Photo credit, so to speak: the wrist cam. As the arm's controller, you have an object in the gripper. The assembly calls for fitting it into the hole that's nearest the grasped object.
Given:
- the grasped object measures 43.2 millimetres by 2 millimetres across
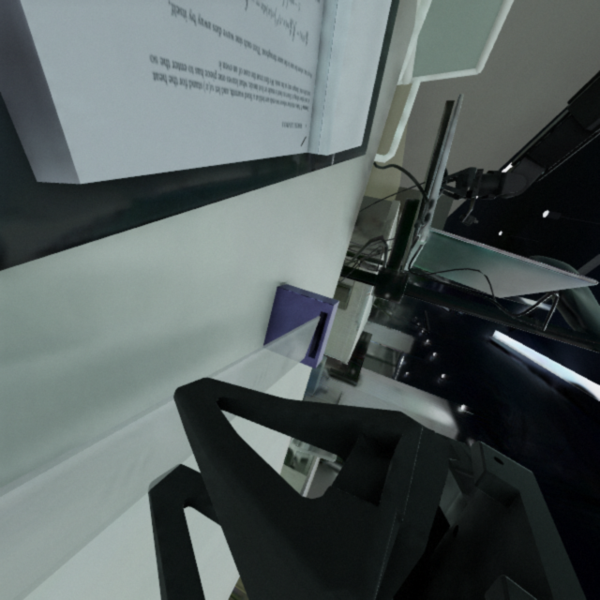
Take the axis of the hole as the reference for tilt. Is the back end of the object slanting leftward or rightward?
It slants leftward.
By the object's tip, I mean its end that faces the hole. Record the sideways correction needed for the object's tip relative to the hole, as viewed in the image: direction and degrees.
Left, 4°
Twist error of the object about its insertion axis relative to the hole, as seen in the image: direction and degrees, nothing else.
clockwise 6°
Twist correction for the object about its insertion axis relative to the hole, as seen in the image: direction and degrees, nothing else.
counterclockwise 6°
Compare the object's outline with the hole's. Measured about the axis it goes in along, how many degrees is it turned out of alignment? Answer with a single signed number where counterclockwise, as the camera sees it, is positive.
-6 degrees
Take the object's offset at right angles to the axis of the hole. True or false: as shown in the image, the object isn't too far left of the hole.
False
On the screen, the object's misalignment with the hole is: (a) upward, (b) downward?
(a) upward
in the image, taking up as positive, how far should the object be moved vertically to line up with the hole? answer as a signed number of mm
-2.7 mm
